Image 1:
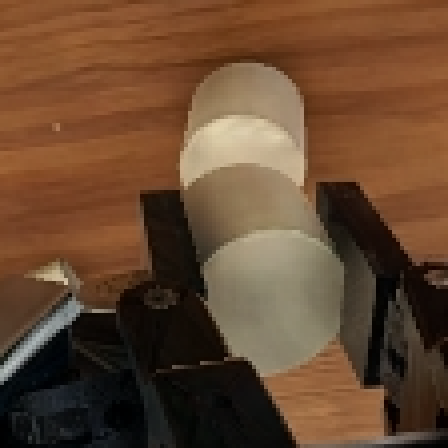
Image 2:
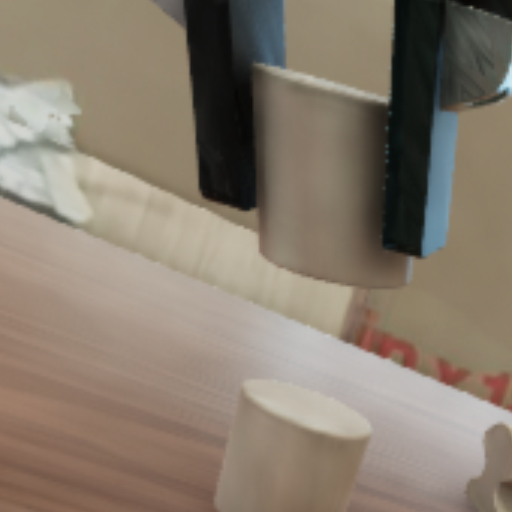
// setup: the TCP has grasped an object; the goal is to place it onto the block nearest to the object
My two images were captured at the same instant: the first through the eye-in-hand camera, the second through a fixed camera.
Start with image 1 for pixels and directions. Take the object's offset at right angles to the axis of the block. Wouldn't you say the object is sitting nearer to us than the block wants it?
Yes

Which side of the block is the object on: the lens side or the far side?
the lens side

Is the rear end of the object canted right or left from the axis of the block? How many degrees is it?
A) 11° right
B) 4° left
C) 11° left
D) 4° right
A

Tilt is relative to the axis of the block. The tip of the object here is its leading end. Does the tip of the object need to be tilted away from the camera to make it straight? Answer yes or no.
no

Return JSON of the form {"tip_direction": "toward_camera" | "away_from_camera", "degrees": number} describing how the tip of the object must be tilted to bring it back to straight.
{"tip_direction": "toward_camera", "degrees": 9}
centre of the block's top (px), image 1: (242, 171)
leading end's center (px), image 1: (239, 229)
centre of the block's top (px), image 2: (310, 406)
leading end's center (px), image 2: (337, 267)
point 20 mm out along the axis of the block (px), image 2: (332, 321)
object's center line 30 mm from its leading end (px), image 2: (340, 86)
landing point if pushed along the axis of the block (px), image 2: (300, 410)
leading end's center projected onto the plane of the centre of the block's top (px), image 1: (244, 151)
